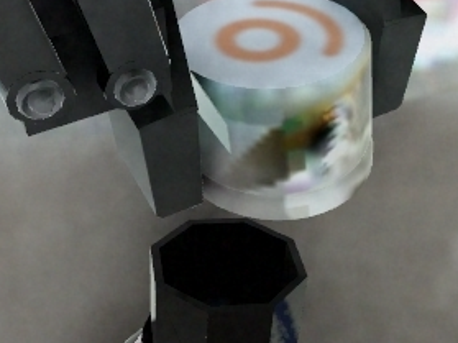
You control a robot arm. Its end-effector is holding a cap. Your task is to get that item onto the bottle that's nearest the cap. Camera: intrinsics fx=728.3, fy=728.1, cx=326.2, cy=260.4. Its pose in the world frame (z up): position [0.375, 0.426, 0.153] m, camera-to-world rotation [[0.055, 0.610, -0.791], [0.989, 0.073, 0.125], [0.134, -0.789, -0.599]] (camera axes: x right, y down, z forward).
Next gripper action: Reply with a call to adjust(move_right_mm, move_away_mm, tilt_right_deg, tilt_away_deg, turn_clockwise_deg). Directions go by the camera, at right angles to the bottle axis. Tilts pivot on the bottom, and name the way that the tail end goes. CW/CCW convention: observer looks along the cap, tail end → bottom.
adjust(-6.1, -8.7, 8, 9, 0)

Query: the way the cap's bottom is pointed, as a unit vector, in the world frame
[-0.15, 0.14, -0.98]

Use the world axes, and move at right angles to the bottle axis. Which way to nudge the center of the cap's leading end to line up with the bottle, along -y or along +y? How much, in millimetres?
-y, 6.3 mm

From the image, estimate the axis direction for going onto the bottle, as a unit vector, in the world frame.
[0.00, 0.00, -1.00]

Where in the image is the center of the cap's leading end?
(276, 154)

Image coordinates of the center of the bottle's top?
(229, 261)

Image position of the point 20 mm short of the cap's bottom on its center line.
(270, 42)

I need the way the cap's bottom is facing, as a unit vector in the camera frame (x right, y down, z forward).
[-0.01, 0.69, 0.72]

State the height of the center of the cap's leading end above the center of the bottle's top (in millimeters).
15.9 mm

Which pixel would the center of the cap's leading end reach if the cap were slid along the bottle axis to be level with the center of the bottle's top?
(267, 233)

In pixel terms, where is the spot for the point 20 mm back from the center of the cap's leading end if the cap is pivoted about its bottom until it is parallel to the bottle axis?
(289, 34)
